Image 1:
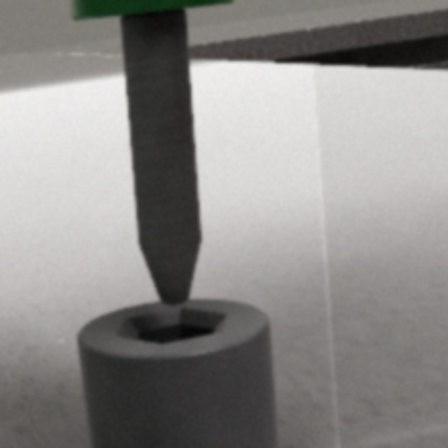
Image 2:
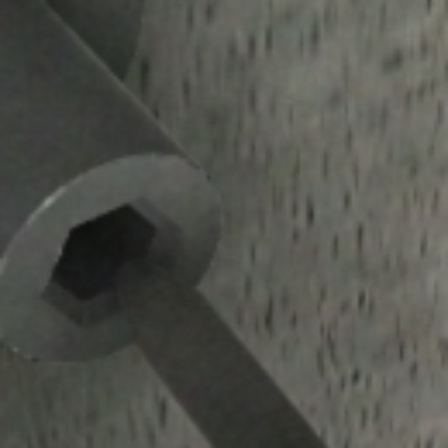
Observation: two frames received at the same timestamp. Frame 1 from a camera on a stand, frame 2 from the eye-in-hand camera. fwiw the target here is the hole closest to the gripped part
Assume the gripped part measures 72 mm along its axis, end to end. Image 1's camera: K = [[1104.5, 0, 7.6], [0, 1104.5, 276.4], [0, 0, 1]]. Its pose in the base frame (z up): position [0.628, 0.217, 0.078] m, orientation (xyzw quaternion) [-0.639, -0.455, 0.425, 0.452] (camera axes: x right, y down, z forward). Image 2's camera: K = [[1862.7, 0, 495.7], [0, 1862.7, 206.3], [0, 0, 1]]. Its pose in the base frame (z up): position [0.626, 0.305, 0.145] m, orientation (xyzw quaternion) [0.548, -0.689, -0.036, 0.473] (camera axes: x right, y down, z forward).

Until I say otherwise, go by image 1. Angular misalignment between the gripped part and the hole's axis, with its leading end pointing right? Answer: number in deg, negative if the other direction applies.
-1

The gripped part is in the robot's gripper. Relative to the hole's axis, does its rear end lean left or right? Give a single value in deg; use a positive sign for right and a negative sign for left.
1

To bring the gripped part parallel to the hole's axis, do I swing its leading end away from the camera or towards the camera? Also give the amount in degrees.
away, 1°

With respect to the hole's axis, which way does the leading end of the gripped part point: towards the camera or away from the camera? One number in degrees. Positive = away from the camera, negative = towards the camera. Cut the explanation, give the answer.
-1

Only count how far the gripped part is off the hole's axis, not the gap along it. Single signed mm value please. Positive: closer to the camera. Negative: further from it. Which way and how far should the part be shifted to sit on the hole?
-2

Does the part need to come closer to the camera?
No.

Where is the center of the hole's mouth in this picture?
(171, 325)

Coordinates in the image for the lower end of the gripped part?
(174, 302)

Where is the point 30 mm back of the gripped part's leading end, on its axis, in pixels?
(154, 31)

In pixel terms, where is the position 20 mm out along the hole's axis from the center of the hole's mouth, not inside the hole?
(154, 152)

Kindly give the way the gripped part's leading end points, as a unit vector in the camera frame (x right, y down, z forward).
[0.10, 0.97, 0.21]

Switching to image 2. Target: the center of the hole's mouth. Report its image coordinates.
(113, 263)

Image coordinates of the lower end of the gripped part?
(130, 270)

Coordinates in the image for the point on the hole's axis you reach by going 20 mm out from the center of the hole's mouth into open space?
(239, 411)

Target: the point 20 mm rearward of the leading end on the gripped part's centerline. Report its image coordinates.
(254, 428)

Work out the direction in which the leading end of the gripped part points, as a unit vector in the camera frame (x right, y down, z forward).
[-0.59, -0.59, 0.55]

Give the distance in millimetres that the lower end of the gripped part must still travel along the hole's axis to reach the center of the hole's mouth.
3 mm

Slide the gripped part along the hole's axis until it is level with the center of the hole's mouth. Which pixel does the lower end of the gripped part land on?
(111, 249)

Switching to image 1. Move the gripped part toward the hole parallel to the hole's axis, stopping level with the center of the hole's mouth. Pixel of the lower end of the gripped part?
(177, 328)
